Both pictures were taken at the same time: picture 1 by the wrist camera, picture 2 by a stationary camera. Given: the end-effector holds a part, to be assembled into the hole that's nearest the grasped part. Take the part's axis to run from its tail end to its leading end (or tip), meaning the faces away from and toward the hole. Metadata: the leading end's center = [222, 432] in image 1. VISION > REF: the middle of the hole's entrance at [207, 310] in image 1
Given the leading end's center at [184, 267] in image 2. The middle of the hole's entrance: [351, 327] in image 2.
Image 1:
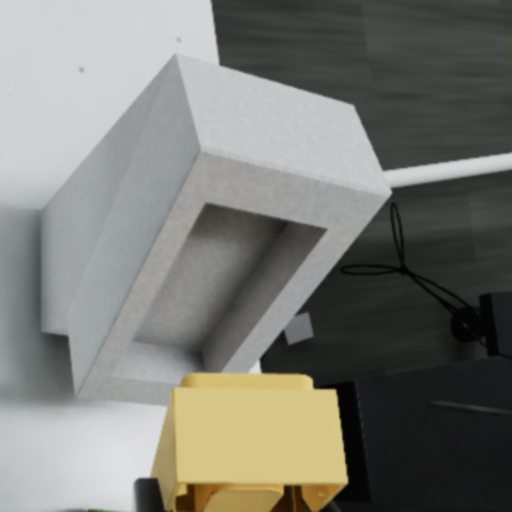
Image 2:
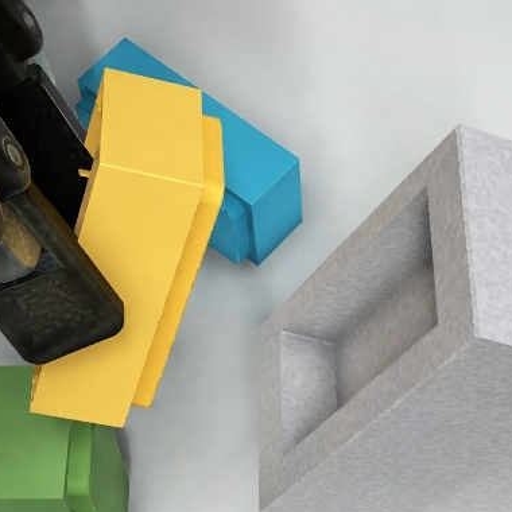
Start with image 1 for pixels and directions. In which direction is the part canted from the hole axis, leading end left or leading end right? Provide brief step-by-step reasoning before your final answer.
Leading end at [222, 432]
10 mm back along its center line: [225, 472]
If it were straight, that would be at [231, 469]
The difference has a component of 6.3 px left
At about 4.41 px/mm, that's 6.3 / 4.41 = 1.4 mm
Its tail end leans asin(1.4 / 10) = 8° that way, so its leading end points right
=> right
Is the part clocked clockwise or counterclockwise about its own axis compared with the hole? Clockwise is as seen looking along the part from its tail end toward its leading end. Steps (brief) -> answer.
Across its leading end, its midline runs from [166, 431] to [278, 432]
Matched to the hole, that would run from [170, 424] to [271, 439]
So it's rolled about 17° counterclockwise
=> counterclockwise
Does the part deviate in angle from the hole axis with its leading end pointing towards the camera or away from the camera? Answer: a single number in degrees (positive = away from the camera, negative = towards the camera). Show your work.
If it were straight, the part would be seen about 60° from end-on
It's seen about 67° from end-on
Its tail end leans 67 - 60 = 7° away from the camera, so its leading end points towards the camera
=> -7
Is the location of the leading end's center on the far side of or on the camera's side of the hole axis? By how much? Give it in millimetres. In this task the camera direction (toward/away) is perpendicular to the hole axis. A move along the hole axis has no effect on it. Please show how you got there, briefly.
Image 1: leading end at [222, 432], hole at [207, 310]
Image 2: leading end at [184, 267], hole at [351, 327]
Let g be the gap along the axis, d the offset away from image 1's camera, and s the offset to the right in image 1
s ≈ -3.1 mm
In image 1 it looks 28.0 mm out along the axis: 0.77 g + 0.64 d + 0.01 s = 28.0
In image 2 it looks -3.6 mm across the axis (down is positive): 0.93 d + 0.37 s = -3.6
Solving: g = 38.6 mm, d = -2.6 mm
=> camera's side, 2.6 mm
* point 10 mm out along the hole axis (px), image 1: [214, 340]
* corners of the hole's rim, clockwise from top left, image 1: [205, 202], [328, 228], [209, 387], [110, 376]
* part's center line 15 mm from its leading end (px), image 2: [110, 252]
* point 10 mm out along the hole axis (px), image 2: [309, 317]
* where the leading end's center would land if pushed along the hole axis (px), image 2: [351, 310]
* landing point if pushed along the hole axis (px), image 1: [194, 307]
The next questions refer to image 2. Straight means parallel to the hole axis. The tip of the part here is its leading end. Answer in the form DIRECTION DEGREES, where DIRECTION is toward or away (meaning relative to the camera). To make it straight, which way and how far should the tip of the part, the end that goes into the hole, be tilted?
away 10
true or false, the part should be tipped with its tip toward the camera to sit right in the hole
false
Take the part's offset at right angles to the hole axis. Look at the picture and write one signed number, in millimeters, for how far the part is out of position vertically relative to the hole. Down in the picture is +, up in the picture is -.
-3.6 mm
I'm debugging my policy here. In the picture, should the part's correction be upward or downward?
Downward
